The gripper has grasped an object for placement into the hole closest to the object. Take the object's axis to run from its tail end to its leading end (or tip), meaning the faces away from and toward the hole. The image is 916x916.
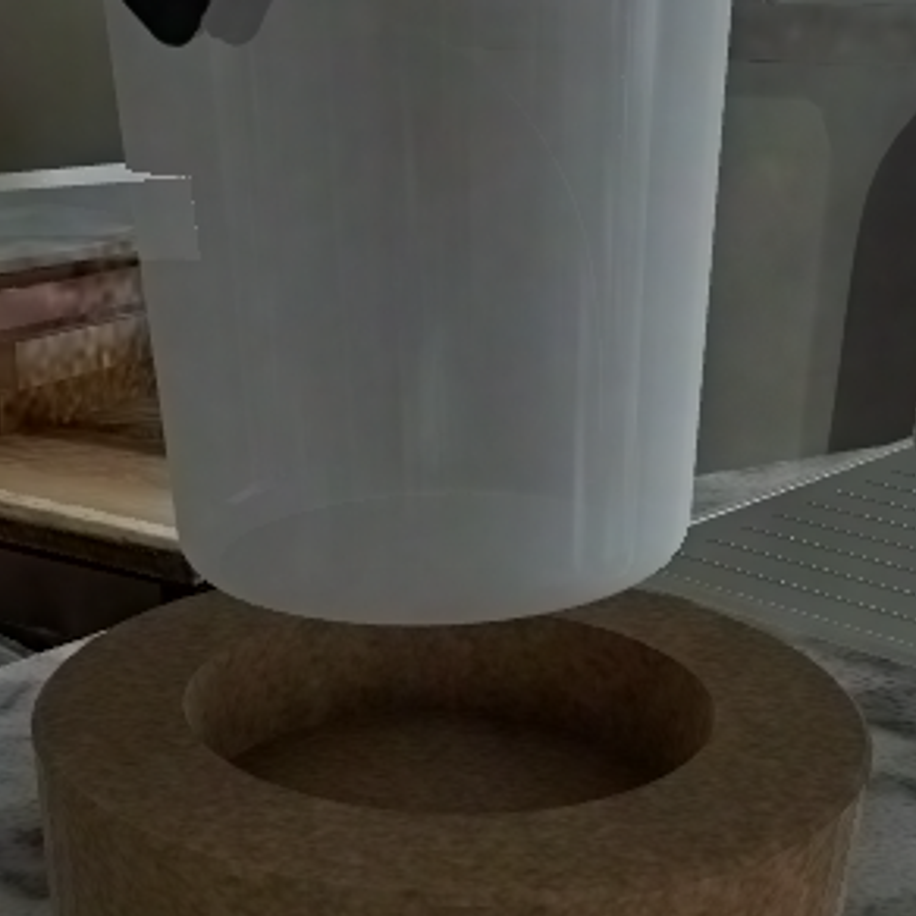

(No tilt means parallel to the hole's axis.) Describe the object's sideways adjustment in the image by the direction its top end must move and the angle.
Right, 3.1°

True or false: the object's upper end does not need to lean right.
false

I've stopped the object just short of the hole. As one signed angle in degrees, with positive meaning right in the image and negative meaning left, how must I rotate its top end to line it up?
3.1°

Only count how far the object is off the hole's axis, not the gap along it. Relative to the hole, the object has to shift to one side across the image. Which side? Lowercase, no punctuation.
right

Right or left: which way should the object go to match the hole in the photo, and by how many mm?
Right, 2.0 mm

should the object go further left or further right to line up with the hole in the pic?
further right

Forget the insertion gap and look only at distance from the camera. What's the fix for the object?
Move it away from the camera.
